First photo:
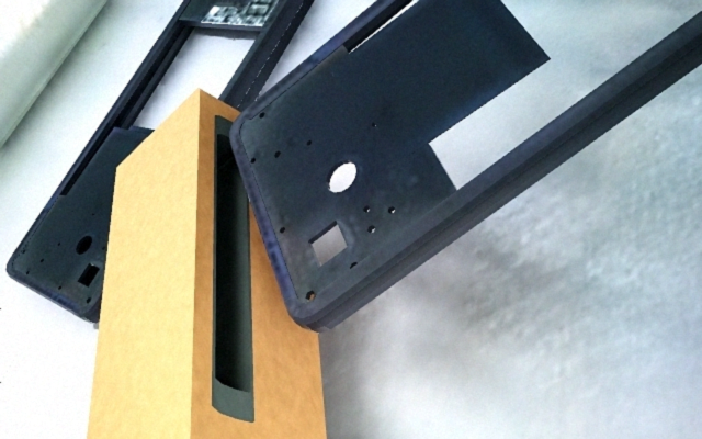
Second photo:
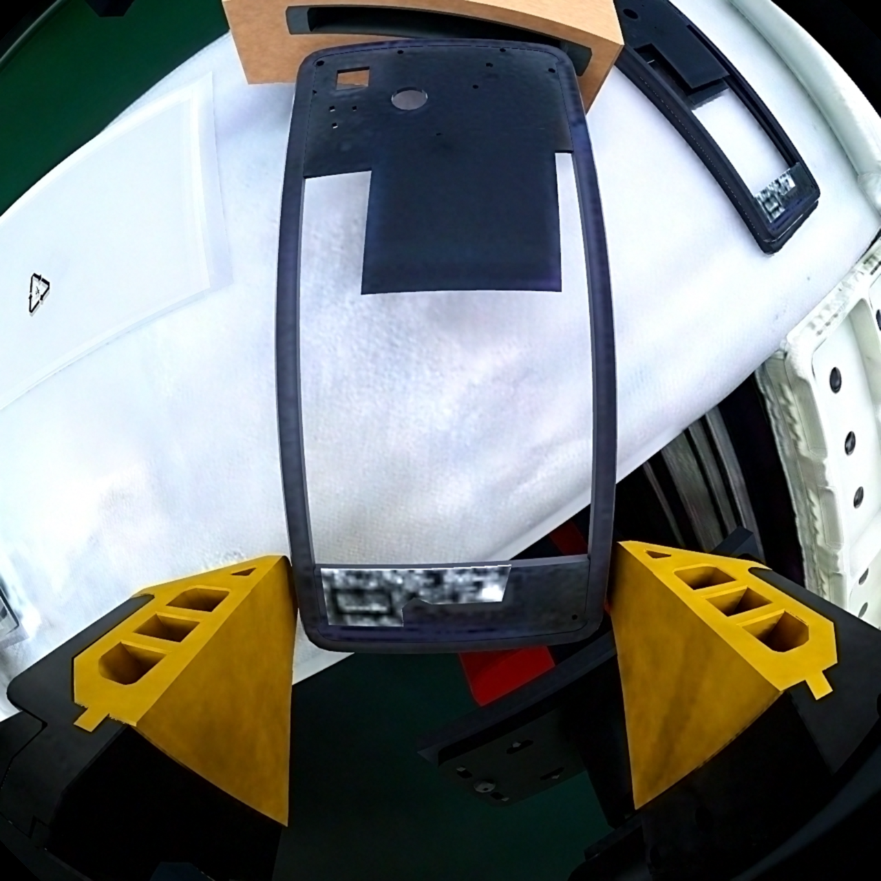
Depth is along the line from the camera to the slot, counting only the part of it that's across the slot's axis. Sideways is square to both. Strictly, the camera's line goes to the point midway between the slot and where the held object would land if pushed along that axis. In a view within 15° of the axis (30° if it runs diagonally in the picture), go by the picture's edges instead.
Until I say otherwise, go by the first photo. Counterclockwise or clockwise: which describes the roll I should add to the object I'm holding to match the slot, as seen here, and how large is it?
Clockwise, 4°.
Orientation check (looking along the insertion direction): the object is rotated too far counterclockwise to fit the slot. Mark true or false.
True
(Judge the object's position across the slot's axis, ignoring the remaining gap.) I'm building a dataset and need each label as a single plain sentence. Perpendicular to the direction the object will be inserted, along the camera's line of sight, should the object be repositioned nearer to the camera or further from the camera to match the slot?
It should be repositioned nearer to the camera.
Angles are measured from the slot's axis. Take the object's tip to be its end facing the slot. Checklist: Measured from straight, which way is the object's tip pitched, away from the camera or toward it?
The tip is pitched 17° toward the camera.
